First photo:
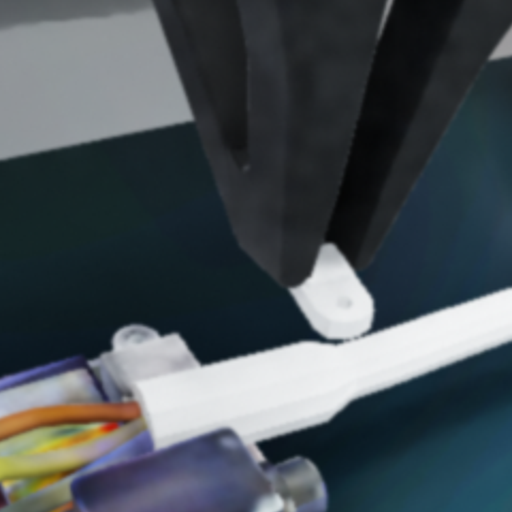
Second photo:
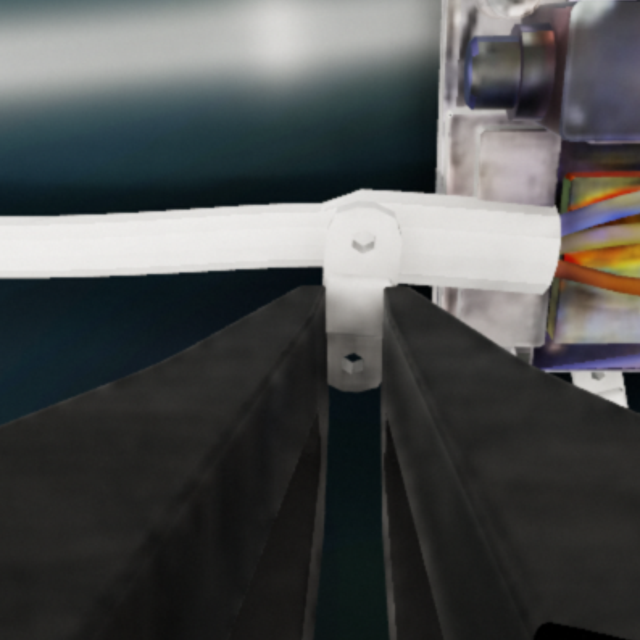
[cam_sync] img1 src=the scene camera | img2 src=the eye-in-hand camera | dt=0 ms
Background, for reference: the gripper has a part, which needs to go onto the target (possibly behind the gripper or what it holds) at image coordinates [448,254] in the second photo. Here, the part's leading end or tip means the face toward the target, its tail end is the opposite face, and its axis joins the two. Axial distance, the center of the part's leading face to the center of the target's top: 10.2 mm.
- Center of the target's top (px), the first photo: (243, 370)
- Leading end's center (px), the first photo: (317, 286)
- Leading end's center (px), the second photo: (358, 294)
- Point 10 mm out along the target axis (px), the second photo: (457, 283)
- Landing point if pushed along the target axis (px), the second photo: (359, 264)
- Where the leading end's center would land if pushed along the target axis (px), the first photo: (309, 343)
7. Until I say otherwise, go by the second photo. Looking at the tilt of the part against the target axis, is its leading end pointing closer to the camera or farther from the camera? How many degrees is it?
1° farther
